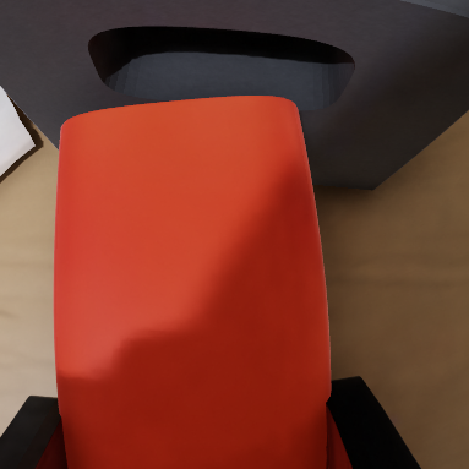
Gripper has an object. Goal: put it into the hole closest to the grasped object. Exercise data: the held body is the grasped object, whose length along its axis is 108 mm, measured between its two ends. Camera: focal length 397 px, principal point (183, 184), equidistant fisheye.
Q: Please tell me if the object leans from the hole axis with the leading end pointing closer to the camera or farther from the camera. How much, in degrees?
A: farther, 4°
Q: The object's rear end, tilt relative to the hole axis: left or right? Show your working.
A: Leading end at (179, 129)
50 mm back along its center line: (198, 431)
If it were straight, that would be at (141, 423)
The difference has a component of 56.8 px right
At about 6.48 px/mm, that's 56.8 / 6.48 = 8.8 mm
Its rear end leans asin(8.8 / 50) = 10° that way, so its leading end points left
Final answer: right
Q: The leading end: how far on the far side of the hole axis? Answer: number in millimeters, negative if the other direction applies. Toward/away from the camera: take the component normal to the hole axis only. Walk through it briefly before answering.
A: Leading end at (179, 129), hole at (219, 72)
Gap along the axis ≈ 6.7 mm
Pushed straight in, it lands at (184, 96)
Its miss has a component of 28.5 px farther from the camera
Scale that way ≈ 3.0 px/mm
Offset = 28.5 / 3.0 = 9.5 mm
Final answer: 9.5
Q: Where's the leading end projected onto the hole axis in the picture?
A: (215, 108)
